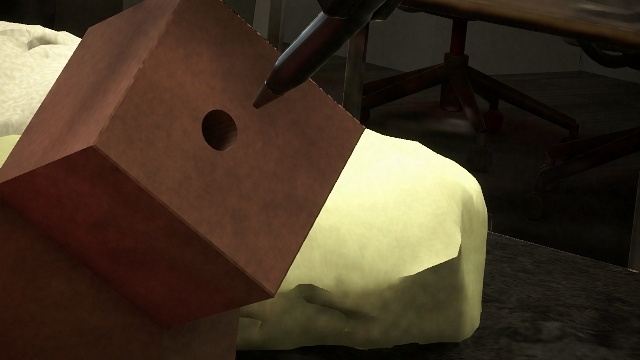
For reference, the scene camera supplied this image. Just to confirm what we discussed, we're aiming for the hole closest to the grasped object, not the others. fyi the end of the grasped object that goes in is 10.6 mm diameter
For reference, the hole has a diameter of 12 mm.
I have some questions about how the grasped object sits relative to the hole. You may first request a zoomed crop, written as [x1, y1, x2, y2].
[150, 0, 340, 190]
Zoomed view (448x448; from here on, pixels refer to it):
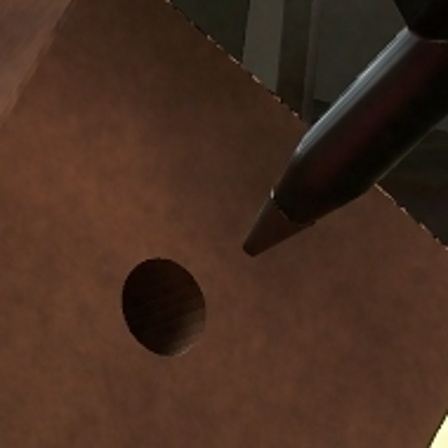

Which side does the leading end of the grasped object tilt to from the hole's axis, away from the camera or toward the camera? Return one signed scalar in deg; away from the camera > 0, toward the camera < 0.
-11.3

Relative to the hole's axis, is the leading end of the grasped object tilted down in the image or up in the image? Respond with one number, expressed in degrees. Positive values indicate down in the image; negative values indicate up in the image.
17.9

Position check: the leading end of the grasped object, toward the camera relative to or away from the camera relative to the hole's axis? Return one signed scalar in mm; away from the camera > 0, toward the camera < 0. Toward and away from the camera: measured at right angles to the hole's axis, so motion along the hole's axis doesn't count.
4

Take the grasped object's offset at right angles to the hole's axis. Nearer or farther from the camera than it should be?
farther

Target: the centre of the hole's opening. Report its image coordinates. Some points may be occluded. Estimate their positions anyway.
(164, 307)

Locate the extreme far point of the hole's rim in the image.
(202, 292)

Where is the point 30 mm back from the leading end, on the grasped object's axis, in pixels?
(390, 107)

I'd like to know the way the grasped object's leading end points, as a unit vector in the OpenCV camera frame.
[-0.56, 0.52, 0.64]

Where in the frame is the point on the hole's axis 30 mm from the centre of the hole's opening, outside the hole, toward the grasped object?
(303, 252)

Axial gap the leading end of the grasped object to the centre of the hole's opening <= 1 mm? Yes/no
no

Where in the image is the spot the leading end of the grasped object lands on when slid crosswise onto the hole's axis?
(230, 281)

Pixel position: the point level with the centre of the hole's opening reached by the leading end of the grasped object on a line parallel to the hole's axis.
(183, 275)

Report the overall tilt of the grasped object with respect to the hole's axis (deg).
21.0°
